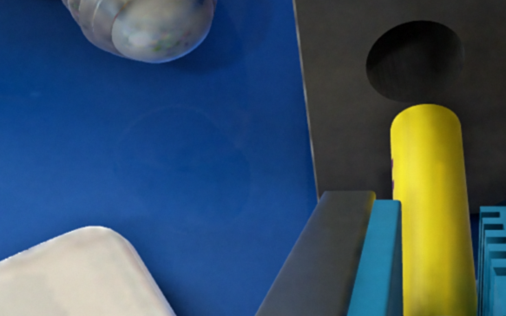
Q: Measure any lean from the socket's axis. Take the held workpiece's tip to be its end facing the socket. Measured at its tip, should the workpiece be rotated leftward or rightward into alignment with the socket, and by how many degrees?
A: Leftward, 7.1°

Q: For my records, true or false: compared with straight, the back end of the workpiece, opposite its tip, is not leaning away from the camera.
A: False

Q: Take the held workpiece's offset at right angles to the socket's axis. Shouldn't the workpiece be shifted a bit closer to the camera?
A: Yes
